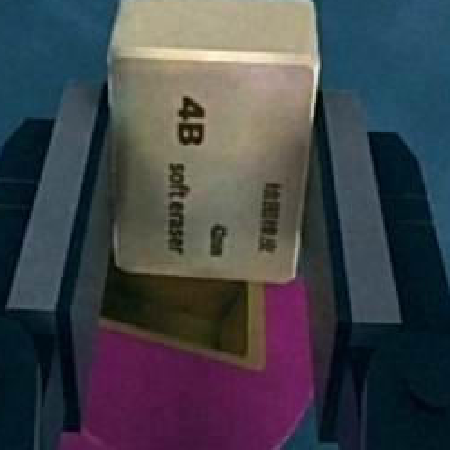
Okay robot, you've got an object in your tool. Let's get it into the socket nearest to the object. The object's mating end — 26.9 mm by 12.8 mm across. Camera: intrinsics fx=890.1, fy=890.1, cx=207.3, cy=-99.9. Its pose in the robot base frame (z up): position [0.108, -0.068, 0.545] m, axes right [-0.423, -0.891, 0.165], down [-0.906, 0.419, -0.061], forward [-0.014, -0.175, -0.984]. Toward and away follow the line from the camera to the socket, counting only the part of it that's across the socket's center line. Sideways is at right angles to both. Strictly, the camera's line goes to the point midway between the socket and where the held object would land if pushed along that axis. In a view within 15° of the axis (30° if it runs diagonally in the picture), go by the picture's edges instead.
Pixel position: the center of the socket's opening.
(168, 295)
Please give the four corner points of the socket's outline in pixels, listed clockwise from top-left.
(93, 235), (248, 281), (247, 359), (79, 310)
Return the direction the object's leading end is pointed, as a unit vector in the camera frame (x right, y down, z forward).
[-0.01, 0.86, 0.51]
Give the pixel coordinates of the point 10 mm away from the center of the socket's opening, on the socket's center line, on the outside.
(188, 257)
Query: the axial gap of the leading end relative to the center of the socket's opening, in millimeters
18.9 mm
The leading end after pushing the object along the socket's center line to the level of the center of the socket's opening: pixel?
(166, 319)
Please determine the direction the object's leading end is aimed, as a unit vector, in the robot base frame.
[-0.78, 0.28, -0.55]
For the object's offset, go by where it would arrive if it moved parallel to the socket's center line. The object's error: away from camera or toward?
Toward the camera.
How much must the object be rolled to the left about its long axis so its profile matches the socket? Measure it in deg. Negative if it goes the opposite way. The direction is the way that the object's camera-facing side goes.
0
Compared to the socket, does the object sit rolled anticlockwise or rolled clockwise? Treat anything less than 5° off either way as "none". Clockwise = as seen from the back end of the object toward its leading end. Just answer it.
none
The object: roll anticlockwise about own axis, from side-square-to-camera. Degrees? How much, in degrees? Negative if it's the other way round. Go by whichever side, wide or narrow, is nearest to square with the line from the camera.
-2
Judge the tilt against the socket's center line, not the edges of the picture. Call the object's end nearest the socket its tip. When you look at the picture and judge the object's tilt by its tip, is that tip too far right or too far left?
The tip is too far right.
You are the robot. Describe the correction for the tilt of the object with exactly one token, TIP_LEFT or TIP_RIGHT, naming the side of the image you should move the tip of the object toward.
TIP_LEFT
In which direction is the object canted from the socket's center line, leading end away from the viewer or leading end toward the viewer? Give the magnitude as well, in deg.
Away, 9°
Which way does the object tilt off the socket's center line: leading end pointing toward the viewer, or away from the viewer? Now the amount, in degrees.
Away, 9°
